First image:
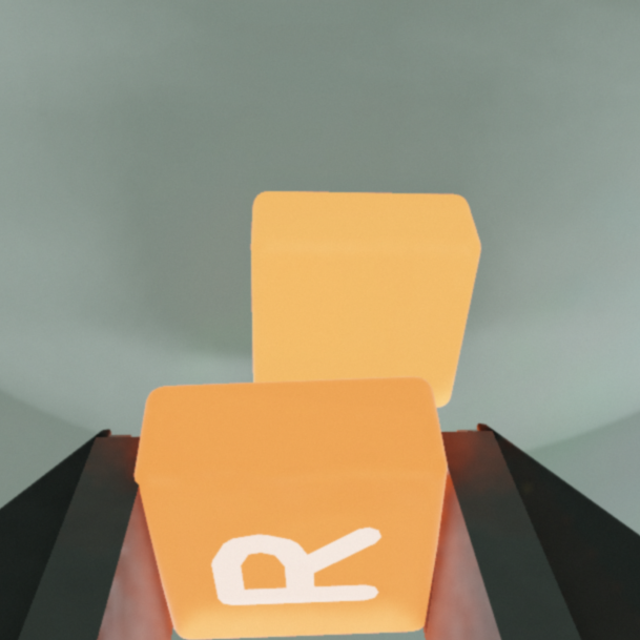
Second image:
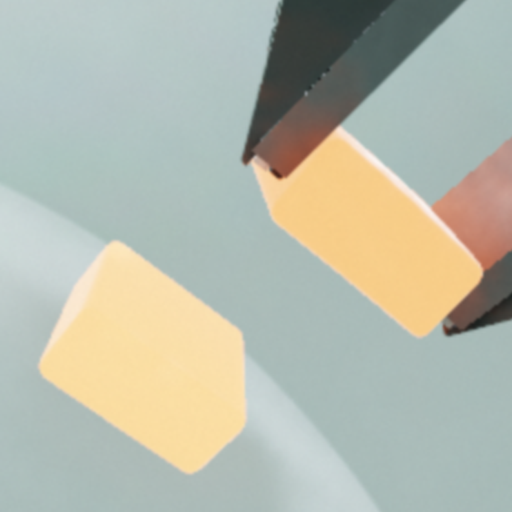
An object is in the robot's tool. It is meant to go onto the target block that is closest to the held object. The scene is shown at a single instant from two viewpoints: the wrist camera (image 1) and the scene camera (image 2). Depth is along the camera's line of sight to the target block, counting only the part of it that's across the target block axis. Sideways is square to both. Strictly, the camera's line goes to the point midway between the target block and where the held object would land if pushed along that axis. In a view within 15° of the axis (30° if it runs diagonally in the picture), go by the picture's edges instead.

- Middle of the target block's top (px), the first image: [360, 335]
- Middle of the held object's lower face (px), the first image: [294, 467]
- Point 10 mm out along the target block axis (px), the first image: [365, 381]
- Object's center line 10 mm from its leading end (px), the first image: [295, 535]
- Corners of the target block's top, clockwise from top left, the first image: [251, 242], [484, 245], [450, 412], [255, 411]
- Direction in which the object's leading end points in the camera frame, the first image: [-0.02, -0.70, 0.72]
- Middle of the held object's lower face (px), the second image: [329, 243]
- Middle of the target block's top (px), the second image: [177, 321]
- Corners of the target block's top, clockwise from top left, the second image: [115, 234], [246, 331], [250, 425], [86, 308]
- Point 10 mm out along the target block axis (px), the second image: [216, 278]
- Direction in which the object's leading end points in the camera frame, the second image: [-0.59, 0.69, 0.43]
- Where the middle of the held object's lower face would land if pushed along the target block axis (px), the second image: [223, 355]
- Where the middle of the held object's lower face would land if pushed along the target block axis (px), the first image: [292, 333]

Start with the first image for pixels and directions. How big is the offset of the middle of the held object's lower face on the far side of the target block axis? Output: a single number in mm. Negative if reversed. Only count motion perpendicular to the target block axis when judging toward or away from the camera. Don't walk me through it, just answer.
-1.1

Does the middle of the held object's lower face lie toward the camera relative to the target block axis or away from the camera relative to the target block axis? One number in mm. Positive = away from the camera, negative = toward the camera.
-1.1

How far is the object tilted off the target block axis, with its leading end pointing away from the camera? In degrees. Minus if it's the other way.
-1

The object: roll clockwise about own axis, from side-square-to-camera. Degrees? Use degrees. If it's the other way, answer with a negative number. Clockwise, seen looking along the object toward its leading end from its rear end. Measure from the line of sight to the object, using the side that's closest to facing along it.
-2

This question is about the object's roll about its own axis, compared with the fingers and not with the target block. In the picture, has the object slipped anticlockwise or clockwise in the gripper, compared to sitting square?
anticlockwise

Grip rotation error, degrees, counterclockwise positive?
+2°

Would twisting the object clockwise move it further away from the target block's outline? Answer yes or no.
No

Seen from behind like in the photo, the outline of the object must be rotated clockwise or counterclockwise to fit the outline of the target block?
clockwise

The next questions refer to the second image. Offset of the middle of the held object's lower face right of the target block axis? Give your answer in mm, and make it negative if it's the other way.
9.3

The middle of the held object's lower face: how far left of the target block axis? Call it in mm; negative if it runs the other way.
-9.3

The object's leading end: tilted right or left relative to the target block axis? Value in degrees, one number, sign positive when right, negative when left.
0
